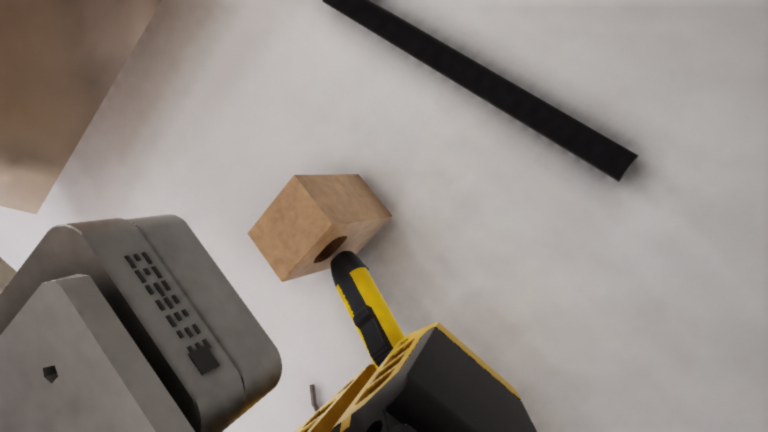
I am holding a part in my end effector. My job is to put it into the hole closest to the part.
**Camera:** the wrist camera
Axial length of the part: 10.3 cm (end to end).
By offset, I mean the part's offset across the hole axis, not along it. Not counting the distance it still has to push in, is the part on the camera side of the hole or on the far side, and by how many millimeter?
On the far side, 9.8 mm.
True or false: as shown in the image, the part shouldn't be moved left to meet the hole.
False
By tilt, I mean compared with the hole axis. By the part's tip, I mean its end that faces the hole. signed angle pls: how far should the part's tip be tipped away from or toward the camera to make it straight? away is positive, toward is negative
-10°
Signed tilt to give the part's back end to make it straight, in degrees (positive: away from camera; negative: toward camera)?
+10°
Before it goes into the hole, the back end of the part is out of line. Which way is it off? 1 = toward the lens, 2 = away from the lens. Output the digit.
1
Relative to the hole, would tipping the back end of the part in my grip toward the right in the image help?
Yes
